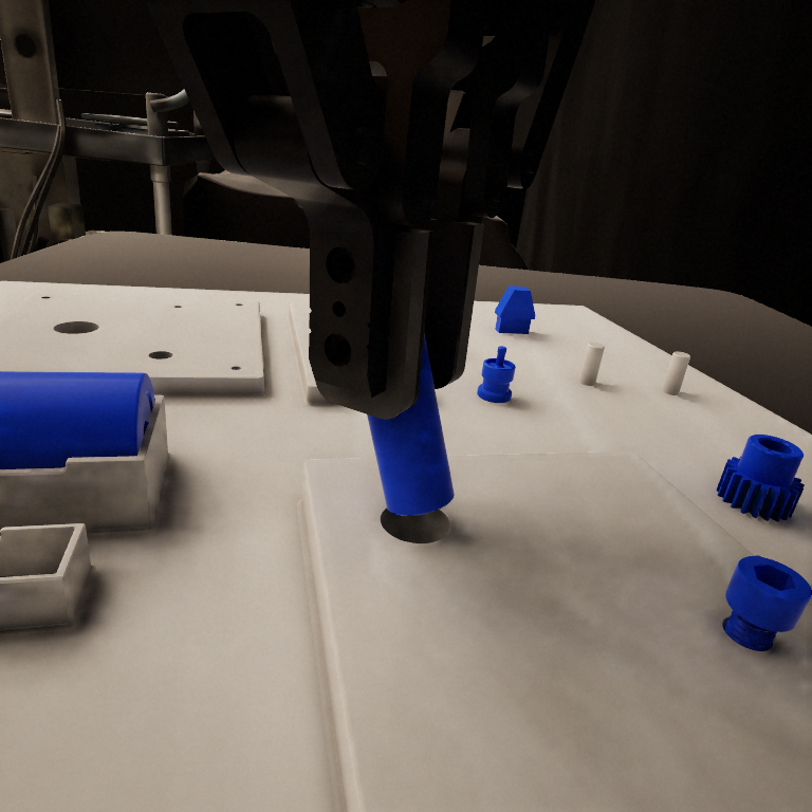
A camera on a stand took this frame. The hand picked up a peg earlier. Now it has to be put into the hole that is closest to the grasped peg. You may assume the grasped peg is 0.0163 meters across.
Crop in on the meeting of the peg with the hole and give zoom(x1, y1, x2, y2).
zoom(340, 370, 570, 600)
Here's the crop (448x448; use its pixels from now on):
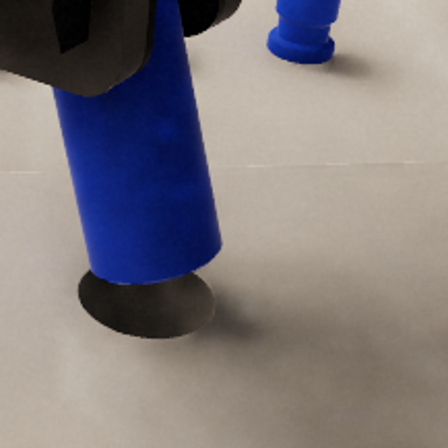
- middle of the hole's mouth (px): (146, 295)
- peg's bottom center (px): (156, 257)
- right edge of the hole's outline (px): (214, 304)
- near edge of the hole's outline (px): (141, 336)
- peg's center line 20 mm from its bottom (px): (125, 100)
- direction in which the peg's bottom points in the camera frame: [0.19, 0.96, 0.22]
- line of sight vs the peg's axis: 68 deg
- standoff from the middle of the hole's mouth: 5.7 mm
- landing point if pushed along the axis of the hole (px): (151, 295)

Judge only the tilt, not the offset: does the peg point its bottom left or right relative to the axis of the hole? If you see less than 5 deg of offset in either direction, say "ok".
right

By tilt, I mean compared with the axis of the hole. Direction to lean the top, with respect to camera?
Toward the camera.

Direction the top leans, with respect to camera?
Away from the camera.

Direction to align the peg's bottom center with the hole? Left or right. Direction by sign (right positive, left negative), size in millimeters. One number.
-0.6

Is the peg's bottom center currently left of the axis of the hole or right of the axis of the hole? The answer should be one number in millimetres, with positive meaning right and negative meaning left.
0.6

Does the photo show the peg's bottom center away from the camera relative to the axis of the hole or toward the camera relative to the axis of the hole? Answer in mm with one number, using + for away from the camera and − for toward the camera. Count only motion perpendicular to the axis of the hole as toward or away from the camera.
0.0
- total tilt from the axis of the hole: 20 deg
